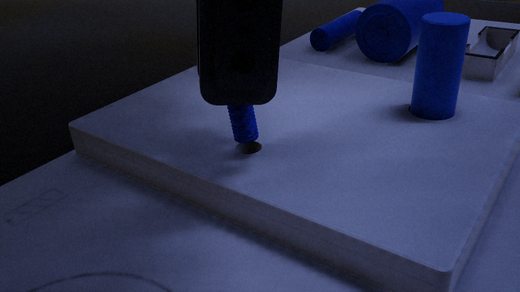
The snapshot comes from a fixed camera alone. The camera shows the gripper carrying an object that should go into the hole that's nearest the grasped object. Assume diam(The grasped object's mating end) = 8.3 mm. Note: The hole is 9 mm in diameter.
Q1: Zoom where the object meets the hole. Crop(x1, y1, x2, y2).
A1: crop(210, 100, 310, 200)
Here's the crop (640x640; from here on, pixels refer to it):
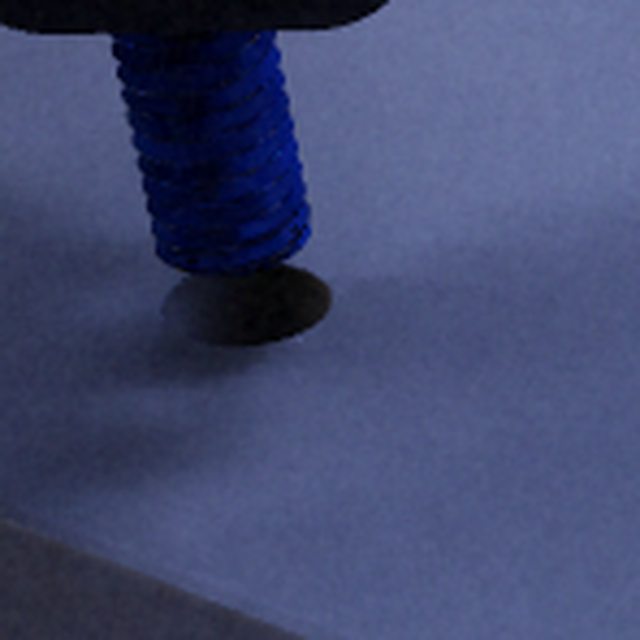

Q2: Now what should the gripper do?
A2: Swing the object's back end 6° to the right, pivoting on its lower end. Move the object 3.6 mm further from the camera. Then push it straight in.
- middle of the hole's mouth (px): (246, 301)
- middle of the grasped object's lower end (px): (235, 242)
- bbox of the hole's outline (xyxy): [163, 261, 328, 343]
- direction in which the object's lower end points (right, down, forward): [0.16, 0.85, 0.50]
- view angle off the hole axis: 60°
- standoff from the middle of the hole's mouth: 5.6 mm
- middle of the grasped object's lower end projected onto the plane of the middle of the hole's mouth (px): (242, 335)
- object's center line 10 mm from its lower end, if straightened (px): (222, 69)
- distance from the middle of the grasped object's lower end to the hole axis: 3.6 mm
